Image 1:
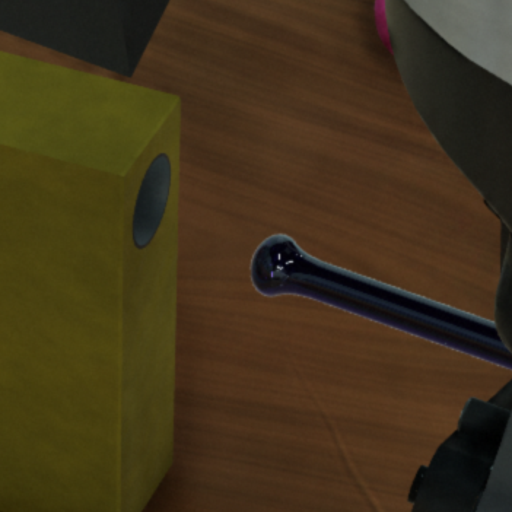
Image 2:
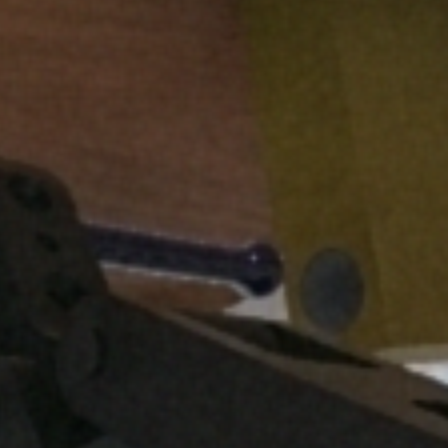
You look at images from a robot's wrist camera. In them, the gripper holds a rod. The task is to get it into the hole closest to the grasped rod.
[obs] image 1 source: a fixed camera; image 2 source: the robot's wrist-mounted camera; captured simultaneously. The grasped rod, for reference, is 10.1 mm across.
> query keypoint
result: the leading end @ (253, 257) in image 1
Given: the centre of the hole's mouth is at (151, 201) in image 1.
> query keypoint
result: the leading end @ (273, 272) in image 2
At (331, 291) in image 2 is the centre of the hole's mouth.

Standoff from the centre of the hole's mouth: 20 mm
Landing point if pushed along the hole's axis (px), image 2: (348, 274)
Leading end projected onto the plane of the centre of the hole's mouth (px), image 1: (140, 227)
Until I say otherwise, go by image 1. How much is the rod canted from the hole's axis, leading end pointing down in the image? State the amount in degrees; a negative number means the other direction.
-4.4
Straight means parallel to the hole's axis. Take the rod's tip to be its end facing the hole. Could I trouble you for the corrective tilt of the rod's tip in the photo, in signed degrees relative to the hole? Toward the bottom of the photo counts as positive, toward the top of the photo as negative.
+4.4°
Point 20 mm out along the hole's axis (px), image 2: (254, 290)
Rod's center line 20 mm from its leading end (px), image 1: (370, 298)
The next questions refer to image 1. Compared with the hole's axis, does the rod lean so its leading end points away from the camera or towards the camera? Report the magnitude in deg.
1.4° towards
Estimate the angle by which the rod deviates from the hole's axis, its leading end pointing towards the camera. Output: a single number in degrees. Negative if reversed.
1.4
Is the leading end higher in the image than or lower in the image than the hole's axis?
Lower
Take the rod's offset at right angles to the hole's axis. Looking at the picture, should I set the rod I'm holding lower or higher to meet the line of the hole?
higher
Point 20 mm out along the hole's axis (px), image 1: (267, 231)
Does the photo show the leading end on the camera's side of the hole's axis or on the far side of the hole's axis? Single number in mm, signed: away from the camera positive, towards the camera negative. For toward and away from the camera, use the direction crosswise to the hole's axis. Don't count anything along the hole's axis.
-2
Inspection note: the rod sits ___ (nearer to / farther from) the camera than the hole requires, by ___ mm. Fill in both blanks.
Nearer to, 2 mm
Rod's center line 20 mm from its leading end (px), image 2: (187, 259)
